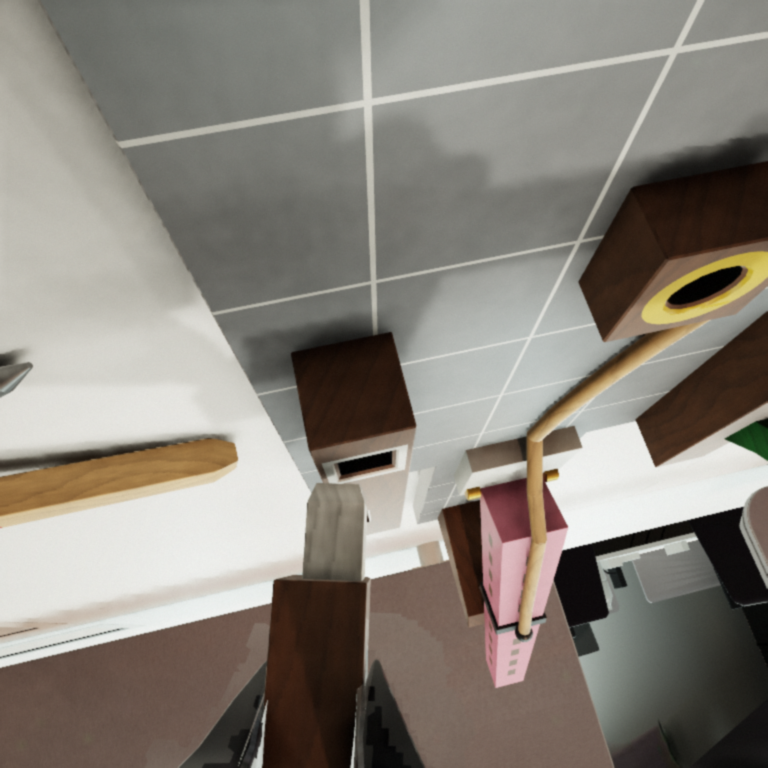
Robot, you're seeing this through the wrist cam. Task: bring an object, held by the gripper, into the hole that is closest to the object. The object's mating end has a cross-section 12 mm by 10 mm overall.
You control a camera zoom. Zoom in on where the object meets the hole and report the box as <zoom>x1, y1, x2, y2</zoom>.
<zoom>130, 368, 530, 768</zoom>
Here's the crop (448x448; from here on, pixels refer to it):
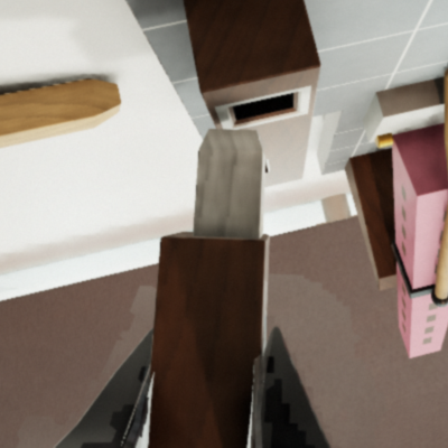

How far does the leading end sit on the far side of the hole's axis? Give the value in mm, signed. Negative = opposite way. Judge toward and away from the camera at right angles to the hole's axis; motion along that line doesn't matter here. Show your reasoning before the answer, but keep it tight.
Leading end at (235, 132), hole at (264, 110)
Gap along the axis ≈ 3.3 mm
Pushed straight in, it lands at (231, 113)
Its miss has a component of 4.4 px toward the camera
Scale that way ≈ 1.52 px/mm
Offset = 4.4 / 1.52 = 2.9 mm
Answer: -2.9

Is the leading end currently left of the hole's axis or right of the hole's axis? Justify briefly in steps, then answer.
Leading end at (235, 132), hole at (264, 110)
Gap along the axis ≈ 3.3 mm
Pushed straight in, it lands at (231, 113)
Its miss has a component of 33.7 px left
Scale that way ≈ 5.98 px/mm
Offset = 33.7 / 5.98 = 5.6 mm
Answer: left

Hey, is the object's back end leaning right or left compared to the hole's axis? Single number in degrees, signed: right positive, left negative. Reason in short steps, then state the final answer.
Leading end at (235, 132)
30 mm back along its center line: (224, 333)
If it were straight, that would be at (275, 330)
The difference has a component of 51.6 px left
At about 6.79 px/mm, that's 51.6 / 6.79 = 7.6 mm
Its back end leans asin(7.6 / 30) = 15° that way, so its leading end points right
Answer: -15

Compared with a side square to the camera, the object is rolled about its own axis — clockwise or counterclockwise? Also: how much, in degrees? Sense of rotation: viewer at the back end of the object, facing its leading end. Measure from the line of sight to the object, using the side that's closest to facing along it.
counterclockwise, 5°

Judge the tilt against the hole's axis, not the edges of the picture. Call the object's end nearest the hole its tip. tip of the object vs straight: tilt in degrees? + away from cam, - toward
-7°

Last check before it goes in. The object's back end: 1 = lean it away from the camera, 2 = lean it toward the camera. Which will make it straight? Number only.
2

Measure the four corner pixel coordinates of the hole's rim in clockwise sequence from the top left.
(229, 107), (298, 92), (296, 112), (234, 126)

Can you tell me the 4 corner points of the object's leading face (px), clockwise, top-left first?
(204, 128), (259, 129), (262, 136), (212, 135)

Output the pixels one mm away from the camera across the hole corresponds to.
1.5

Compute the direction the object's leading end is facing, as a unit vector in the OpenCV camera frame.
[0.03, -0.96, 0.28]

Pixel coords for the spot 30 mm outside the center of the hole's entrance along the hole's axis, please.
(306, 297)
